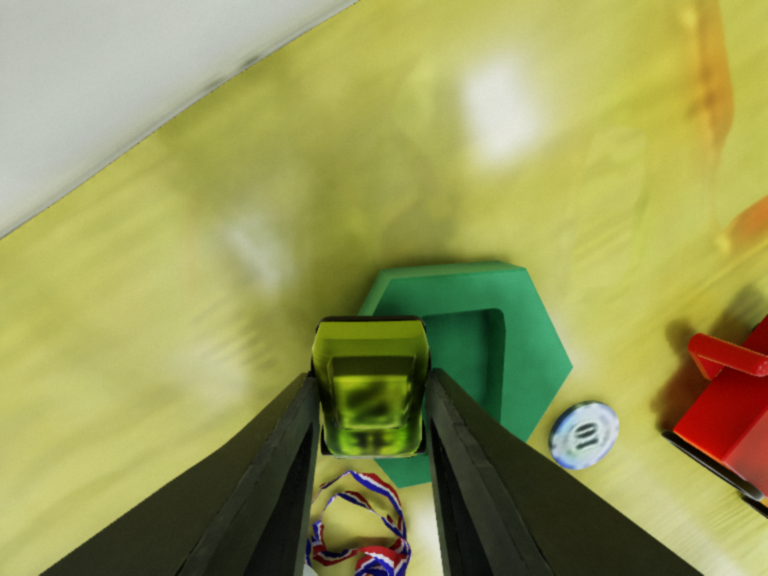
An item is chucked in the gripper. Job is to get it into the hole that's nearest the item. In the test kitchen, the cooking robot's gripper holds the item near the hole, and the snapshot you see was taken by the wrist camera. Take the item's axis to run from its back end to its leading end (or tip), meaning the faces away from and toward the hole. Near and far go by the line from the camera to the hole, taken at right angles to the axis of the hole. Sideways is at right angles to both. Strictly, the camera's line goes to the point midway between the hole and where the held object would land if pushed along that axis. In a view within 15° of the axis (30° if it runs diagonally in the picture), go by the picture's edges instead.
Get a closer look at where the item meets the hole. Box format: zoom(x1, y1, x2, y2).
zoom(130, 116, 590, 576)
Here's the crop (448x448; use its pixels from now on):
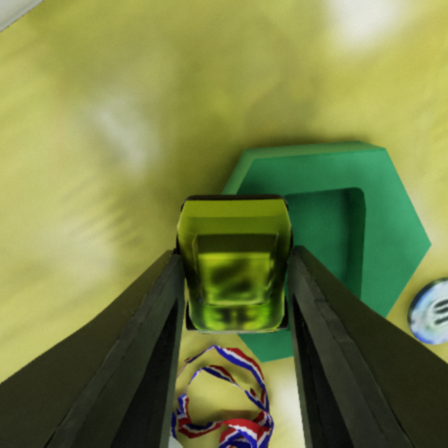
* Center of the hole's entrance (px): (320, 262)
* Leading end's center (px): (236, 266)
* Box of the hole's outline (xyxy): [274, 185, 367, 333]
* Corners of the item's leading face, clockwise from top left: (178, 193), (290, 191), (283, 324), (193, 325)
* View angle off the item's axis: 41.8°
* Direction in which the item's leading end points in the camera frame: [-0.02, -0.40, 0.92]
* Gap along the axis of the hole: 8.0 mm
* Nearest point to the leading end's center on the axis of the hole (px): (329, 273)
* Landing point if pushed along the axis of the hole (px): (233, 254)
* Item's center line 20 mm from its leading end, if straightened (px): (247, 304)
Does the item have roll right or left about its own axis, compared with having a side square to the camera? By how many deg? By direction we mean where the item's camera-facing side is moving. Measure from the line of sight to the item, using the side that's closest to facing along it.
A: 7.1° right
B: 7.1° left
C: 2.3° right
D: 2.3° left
D
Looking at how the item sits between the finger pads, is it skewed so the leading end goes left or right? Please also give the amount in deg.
Right, 0.5°
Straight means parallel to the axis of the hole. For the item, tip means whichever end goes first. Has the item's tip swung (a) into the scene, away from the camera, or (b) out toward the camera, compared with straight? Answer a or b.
b
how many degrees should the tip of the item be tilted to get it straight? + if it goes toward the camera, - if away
-4.5°
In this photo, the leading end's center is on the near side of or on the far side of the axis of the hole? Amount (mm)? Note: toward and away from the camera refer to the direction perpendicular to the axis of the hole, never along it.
Near side, 22.3 mm
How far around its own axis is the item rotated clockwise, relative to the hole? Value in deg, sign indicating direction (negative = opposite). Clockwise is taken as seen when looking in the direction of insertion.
1.0
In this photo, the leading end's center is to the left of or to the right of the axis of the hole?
Left
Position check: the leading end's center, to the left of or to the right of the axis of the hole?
Left
